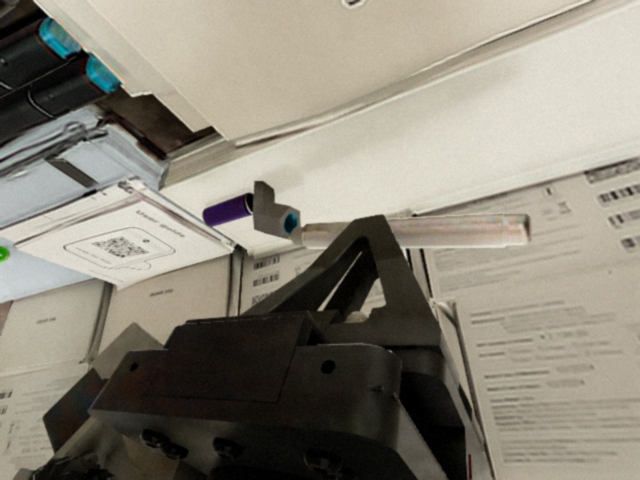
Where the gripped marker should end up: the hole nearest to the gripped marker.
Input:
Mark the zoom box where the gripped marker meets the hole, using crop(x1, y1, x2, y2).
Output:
crop(260, 190, 360, 290)
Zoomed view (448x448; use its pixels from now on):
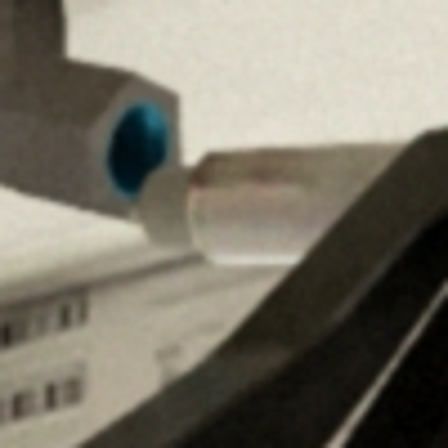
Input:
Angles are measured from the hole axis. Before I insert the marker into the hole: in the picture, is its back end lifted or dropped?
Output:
Lifted
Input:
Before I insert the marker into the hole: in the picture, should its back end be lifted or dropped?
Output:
Dropped
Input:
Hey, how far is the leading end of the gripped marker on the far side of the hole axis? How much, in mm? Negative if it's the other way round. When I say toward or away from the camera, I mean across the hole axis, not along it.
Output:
-2.3
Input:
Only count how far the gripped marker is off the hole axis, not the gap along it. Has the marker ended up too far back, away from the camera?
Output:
No
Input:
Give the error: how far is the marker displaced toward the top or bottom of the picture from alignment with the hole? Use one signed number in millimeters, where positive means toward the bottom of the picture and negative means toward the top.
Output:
+6.9 mm
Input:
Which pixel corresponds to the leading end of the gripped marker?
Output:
[128, 209]
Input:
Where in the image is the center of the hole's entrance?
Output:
[138, 149]
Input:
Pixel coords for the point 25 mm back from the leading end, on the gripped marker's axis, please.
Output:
[312, 203]
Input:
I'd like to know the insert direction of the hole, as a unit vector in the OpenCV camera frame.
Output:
[-0.81, -0.20, 0.55]
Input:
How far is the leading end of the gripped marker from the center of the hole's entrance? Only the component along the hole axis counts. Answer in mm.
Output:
2.5 mm
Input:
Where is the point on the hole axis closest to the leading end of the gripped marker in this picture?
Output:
[155, 153]
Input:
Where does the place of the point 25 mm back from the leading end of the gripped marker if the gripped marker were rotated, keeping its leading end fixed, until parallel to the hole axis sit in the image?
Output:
[310, 255]
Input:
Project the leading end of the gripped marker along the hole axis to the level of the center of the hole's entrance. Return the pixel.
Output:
[112, 204]
